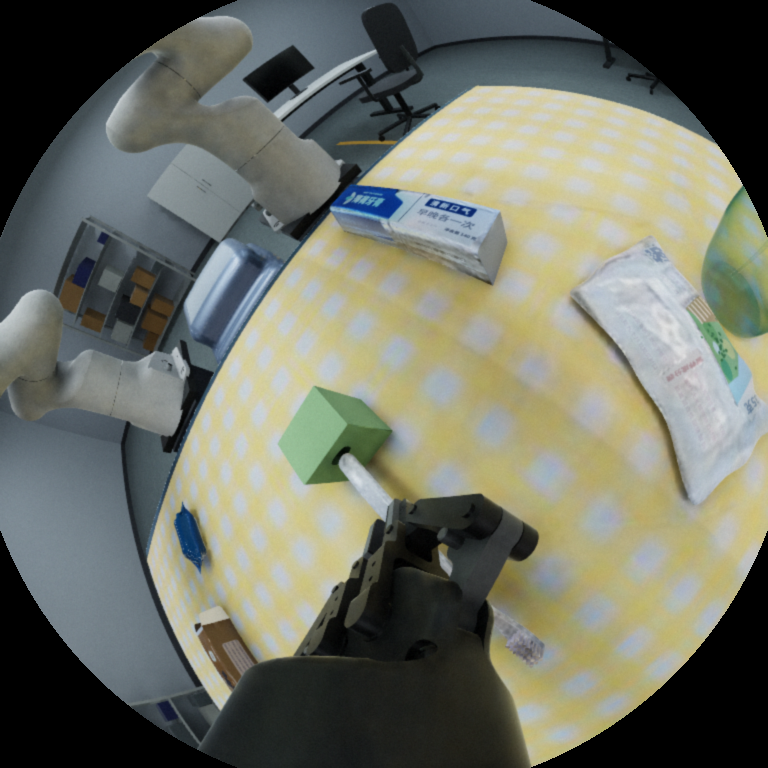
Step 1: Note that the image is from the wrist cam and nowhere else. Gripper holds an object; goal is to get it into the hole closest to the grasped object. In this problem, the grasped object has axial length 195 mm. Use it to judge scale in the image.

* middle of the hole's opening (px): x=341, y=455
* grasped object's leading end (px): x=342, y=456
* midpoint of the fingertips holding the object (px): x=395, y=525
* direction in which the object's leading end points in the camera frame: [-0.60, -0.54, 0.59]
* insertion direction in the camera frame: [-0.64, -0.56, 0.53]
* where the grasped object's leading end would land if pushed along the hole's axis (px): x=341, y=455
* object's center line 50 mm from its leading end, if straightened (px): x=385, y=506
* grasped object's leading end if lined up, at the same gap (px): x=341, y=456
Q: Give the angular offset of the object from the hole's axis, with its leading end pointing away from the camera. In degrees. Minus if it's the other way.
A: 3.4
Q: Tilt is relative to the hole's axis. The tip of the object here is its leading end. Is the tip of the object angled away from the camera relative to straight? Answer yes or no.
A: yes
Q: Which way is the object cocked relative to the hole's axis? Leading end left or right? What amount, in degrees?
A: right, 1.5°
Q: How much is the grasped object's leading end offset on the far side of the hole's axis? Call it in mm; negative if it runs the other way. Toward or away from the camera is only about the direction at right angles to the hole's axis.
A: 0.0
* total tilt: 3.7°
